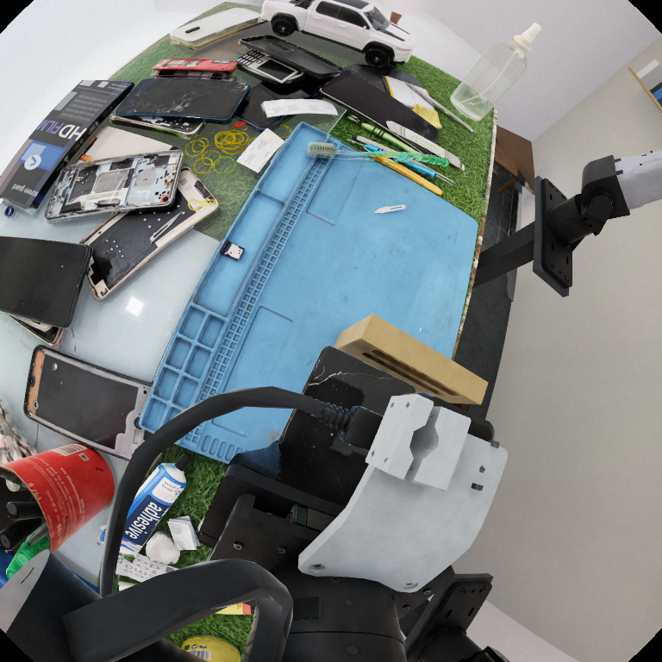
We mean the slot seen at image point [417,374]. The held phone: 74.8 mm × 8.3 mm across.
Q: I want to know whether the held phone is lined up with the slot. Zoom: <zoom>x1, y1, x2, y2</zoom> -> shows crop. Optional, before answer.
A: <zoom>270, 230, 570, 530</zoom>
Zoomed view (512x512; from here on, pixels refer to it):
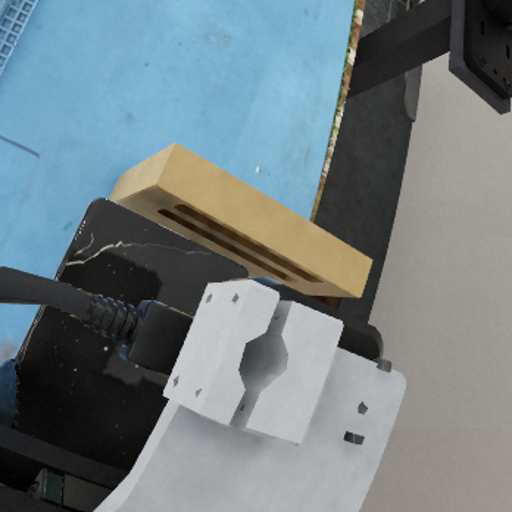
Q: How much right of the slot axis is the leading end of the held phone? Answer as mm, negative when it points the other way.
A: -32.0
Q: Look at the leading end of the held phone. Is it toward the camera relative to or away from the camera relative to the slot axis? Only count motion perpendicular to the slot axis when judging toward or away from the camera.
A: Toward
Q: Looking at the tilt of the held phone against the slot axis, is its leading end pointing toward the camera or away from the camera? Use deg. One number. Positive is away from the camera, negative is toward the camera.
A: -4
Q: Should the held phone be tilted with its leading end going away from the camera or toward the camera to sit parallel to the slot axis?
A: Away
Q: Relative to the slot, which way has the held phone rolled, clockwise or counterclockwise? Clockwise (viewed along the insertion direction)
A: Counterclockwise
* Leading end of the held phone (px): (176,233)
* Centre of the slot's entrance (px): (252,246)
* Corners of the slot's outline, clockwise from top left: (171,206), (182,203), (325,282), (310,282)
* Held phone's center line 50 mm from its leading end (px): (124,344)
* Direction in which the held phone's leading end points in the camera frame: [0.43, -0.89, 0.18]
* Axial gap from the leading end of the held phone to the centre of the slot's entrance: 10.1 mm
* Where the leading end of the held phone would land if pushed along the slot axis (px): (185,211)
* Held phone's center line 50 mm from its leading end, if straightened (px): (124,345)
